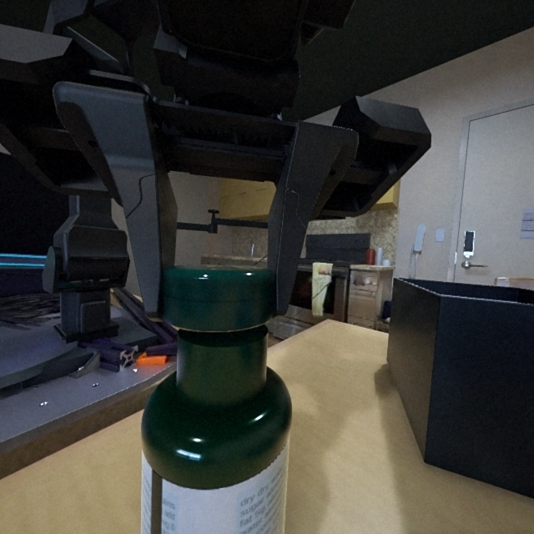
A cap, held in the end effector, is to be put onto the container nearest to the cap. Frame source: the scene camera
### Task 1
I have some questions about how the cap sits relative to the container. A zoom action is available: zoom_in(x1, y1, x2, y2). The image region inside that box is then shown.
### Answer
zoom_in(120, 210, 310, 400)
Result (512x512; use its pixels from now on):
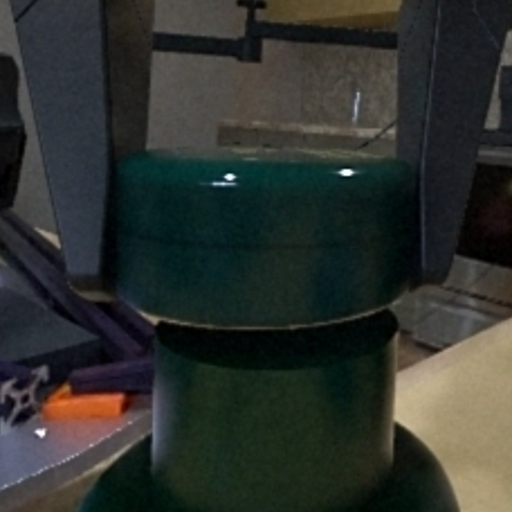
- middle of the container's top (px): (282, 319)
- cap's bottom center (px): (271, 281)
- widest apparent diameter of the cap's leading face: 294 px
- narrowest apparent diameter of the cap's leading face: 80 px
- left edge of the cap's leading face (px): (121, 283)
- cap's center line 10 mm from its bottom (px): (273, 211)
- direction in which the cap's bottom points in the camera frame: [-0.04, 1.00, 0.05]
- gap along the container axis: 3.3 mm
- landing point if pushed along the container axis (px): (270, 304)
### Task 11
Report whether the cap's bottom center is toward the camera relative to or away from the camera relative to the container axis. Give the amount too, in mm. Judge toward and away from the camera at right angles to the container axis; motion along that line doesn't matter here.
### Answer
6.2 mm away
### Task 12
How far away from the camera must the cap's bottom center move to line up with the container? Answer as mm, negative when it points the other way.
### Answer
-6.2
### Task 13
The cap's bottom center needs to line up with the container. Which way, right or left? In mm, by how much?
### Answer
1.7 mm right
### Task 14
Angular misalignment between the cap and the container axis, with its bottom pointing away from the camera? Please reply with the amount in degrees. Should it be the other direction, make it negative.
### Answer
-1
